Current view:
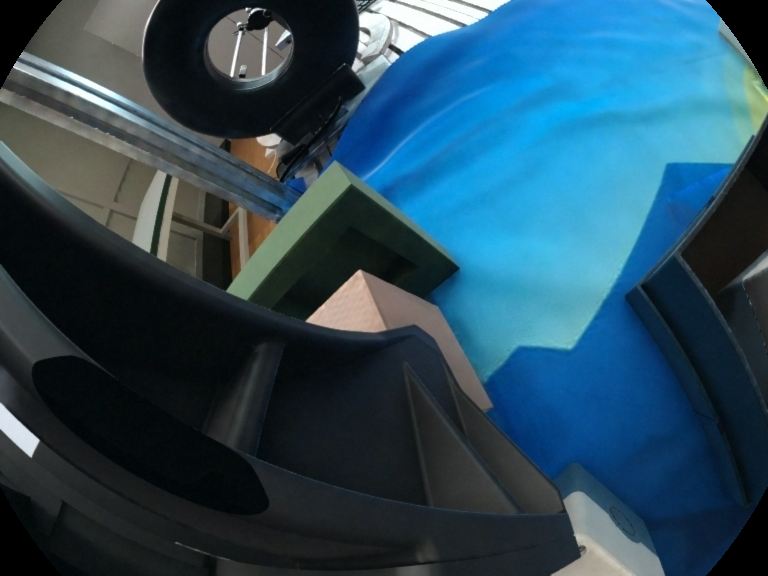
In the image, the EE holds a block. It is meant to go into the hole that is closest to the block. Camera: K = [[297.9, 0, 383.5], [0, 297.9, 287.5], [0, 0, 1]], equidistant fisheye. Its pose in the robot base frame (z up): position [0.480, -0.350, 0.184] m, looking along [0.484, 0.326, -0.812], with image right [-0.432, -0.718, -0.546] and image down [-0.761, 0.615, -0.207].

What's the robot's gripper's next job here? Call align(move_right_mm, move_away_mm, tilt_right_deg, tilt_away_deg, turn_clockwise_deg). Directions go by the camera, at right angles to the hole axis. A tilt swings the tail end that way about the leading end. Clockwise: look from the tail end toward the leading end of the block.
align(3.4, -0.5, 4, 5, 2)
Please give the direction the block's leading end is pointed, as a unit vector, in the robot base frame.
[0.99, -0.01, -0.11]
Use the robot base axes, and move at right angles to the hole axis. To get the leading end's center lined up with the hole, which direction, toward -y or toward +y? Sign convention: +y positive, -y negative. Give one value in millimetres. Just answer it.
-3.2
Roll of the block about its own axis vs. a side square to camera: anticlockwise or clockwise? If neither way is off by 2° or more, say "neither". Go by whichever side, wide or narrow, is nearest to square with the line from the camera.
anticlockwise
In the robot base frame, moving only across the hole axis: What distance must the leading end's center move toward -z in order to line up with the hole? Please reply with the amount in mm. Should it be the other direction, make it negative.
1.3
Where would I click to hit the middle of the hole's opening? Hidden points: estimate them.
(348, 287)
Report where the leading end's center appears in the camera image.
(361, 327)
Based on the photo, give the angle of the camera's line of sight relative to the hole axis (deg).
58°
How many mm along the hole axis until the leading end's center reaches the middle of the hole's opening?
23.1 mm
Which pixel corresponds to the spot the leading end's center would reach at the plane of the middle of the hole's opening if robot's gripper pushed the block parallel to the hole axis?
(343, 290)
